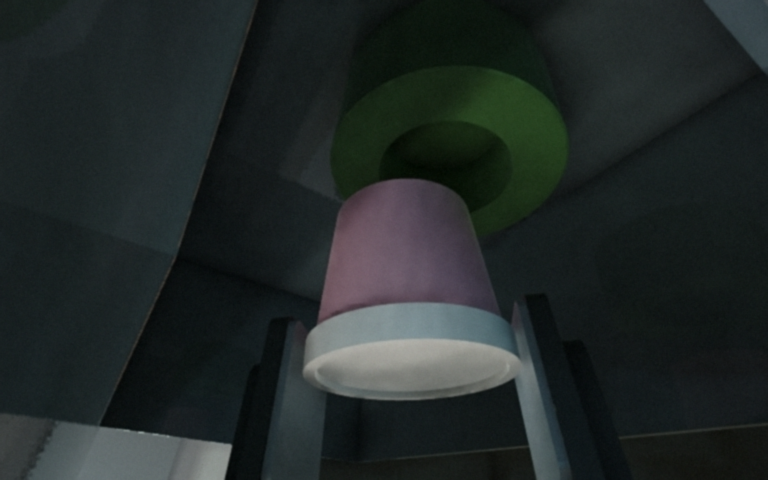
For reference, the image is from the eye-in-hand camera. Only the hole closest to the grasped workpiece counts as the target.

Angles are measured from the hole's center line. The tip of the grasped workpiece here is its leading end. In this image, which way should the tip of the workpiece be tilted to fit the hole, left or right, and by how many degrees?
Right, 5 degrees
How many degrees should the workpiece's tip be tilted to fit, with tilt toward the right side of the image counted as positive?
5°
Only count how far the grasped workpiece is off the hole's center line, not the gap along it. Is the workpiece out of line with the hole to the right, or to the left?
left
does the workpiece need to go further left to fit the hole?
no
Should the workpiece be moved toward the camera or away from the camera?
away from the camera
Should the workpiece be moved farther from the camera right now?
Yes
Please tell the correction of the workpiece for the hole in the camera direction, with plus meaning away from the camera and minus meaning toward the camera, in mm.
+4 mm
